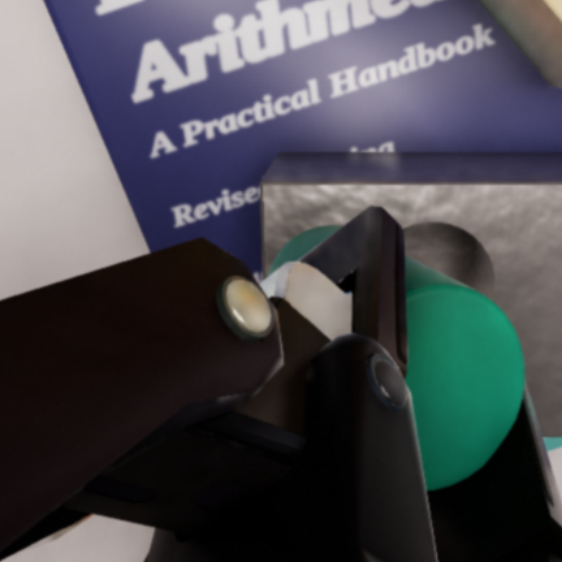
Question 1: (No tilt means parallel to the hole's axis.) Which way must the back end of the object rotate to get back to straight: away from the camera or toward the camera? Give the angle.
Away from the camera, 8°
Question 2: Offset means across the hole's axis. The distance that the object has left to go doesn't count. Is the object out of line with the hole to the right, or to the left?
left
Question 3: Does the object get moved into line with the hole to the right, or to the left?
right
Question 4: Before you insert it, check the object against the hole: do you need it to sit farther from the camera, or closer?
Farther
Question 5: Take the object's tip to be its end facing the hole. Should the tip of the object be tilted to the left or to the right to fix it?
The tip should be tilted to the right.
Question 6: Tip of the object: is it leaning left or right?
Left.
